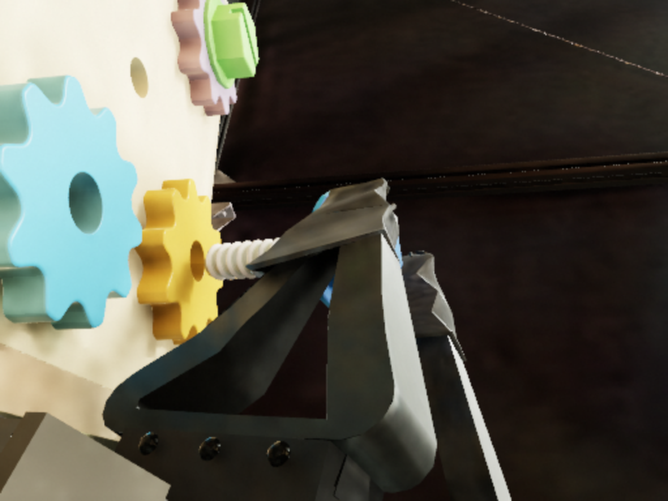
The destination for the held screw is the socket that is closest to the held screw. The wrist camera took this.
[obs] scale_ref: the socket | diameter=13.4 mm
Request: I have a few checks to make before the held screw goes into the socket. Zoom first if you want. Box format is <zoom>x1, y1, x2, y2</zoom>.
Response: <zoom>150, 210, 290, 350</zoom>
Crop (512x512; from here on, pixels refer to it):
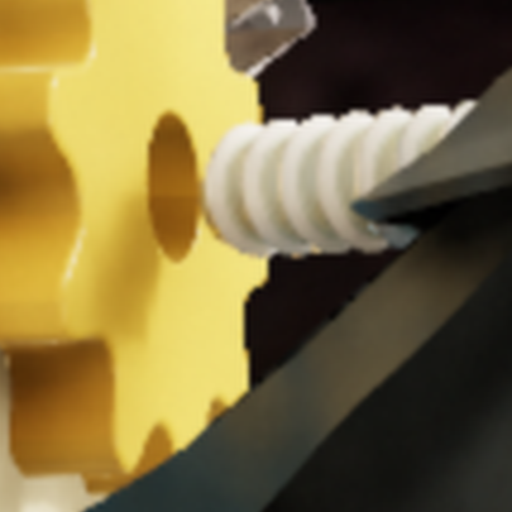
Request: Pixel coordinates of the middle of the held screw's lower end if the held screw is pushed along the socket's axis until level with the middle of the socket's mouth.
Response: x=159, y=189
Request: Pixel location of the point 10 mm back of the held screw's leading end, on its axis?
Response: x=326, y=178
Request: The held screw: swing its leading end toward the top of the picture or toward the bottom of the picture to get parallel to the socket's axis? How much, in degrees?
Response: up, 1 degree
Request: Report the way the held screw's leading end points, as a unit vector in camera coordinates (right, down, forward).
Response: [-0.86, 0.07, 0.50]
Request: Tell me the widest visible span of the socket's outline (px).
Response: 151 px
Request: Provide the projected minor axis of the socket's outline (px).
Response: 53 px
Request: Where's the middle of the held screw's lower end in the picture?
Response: x=237, y=185
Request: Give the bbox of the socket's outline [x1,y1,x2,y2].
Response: [147, 112, 201, 262]
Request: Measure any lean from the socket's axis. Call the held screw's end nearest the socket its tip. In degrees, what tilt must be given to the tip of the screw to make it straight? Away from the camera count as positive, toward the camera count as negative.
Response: -23°
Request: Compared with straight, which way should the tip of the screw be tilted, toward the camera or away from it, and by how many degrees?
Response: Toward the camera, 23°
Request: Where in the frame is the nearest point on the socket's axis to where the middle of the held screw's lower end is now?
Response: x=251, y=182
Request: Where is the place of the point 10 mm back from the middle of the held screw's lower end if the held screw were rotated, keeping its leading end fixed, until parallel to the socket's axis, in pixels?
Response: x=348, y=178
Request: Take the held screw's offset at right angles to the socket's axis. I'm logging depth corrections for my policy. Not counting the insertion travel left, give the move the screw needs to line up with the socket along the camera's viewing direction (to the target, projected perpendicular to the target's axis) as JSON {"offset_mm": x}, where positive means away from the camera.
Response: {"offset_mm": 4.0}
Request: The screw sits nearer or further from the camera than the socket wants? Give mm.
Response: Nearer, 4.0 mm.
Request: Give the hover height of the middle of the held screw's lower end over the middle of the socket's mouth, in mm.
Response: 7.1 mm
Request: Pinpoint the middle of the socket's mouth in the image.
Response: x=175, y=187
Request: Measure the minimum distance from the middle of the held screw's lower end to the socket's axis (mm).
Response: 4.0 mm
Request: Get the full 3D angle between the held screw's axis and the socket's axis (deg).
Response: 23 degrees
